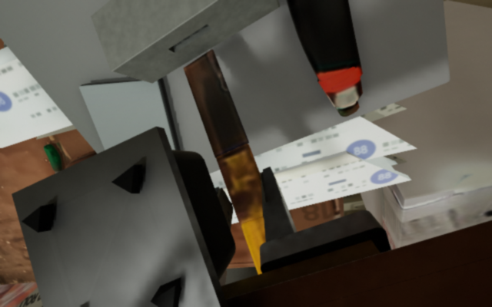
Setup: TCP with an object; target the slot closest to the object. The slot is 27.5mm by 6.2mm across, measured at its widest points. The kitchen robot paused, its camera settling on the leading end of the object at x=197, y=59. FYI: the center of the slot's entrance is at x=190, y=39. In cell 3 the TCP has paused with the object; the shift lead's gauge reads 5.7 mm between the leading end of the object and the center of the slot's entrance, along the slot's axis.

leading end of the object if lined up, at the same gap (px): x=193, y=48
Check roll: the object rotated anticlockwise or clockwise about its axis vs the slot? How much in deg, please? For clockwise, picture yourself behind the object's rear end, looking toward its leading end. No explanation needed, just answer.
1° anticlockwise
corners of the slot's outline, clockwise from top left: x=168, y=49, x=207, y=23, x=212, y=28, x=174, y=52
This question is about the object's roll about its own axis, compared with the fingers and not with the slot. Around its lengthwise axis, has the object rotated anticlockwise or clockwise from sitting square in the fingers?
anticlockwise
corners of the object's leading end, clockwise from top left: x=183, y=67, x=211, y=49, x=213, y=50, x=184, y=68
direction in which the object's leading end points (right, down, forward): [-0.35, -0.92, 0.16]
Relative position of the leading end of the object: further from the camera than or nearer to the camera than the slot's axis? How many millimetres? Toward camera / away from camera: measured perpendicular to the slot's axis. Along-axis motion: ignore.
13.1 mm further
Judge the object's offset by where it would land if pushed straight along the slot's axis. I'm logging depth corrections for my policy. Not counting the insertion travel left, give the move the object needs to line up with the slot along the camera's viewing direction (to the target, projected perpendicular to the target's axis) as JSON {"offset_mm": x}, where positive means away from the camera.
{"offset_mm": -13.1}
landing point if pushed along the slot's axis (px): x=194, y=50
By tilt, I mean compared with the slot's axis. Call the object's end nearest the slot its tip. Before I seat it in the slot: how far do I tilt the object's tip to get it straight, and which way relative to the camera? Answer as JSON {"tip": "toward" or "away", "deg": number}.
{"tip": "toward", "deg": 7}
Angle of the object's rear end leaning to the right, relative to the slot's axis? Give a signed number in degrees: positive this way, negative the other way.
0
